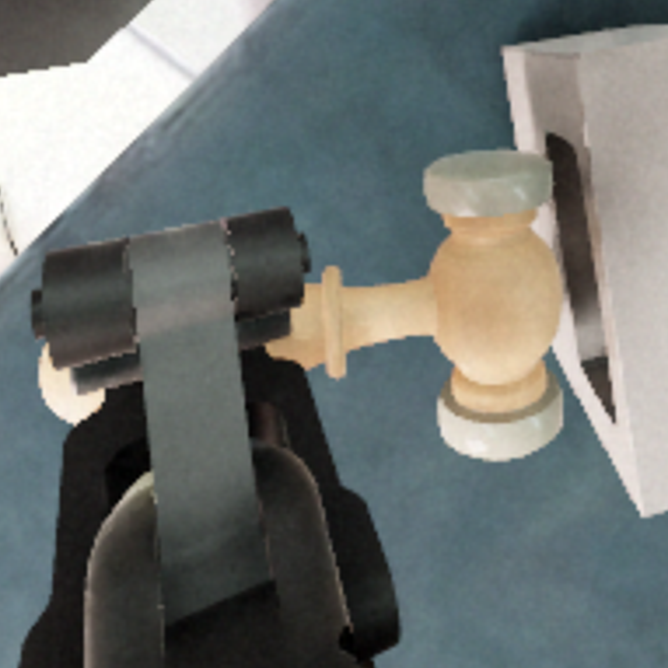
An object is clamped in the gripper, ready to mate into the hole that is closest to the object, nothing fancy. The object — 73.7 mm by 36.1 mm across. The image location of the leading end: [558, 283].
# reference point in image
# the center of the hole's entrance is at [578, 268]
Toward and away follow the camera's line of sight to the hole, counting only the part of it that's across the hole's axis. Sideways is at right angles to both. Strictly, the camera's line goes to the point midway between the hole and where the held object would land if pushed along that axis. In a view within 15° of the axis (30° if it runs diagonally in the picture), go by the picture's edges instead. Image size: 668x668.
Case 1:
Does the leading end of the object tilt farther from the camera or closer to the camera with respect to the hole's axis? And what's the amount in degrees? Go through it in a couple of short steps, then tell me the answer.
If it were straight, the object would be seen about 80° from end-on
It's seen about 73° from end-on
Its tail end leans 80 - 73 = 7° closer to the camera, so its leading end points farther from the camera
=> 7 degrees farther
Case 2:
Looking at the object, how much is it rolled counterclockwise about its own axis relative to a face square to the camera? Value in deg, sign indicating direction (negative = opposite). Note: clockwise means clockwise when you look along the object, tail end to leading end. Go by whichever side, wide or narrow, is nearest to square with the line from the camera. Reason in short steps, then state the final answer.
Across its leading end, its midline runs from [553, 161] to [564, 403]
Square to the camera, that would run from [538, 161] to [581, 421]
So it's rolled about 23° clockwise
=> -23
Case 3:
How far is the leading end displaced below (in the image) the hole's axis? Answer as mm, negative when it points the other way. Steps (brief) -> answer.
Leading end at [558, 283], hole at [578, 268]
Gap along the axis ≈ 5.9 mm
Pushed straight in, it lands at [579, 279]
Its miss has a component of 10.7 px down in the image
Scale that way ≈ 3.81 px/mm
Offset = 10.7 / 3.81 = 2.8 mm
=> 2.8
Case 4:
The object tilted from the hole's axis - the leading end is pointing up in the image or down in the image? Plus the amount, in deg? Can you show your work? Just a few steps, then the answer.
Leading end at [558, 283]
50 mm back along its center line: [373, 314]
If it were straight, that would be at [375, 327]
The difference has a component of 13.0 px up in the image
At about 4.1 px/mm, that's 13.0 / 4.1 = 3.2 mm
Its tail end leans asin(3.2 / 50) = 4° that way, so its leading end points down in the image
=> 4 degrees down
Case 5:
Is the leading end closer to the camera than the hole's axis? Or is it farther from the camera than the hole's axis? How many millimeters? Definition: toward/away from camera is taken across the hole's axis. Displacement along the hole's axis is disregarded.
Unclear from this view: probably between 14.0 mm closer and 5.0 mm farther. I'd look again from closer, or from another side.
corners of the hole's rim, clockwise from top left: [542, 126], [577, 146], [620, 436], [578, 365]
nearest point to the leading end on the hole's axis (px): [557, 273]
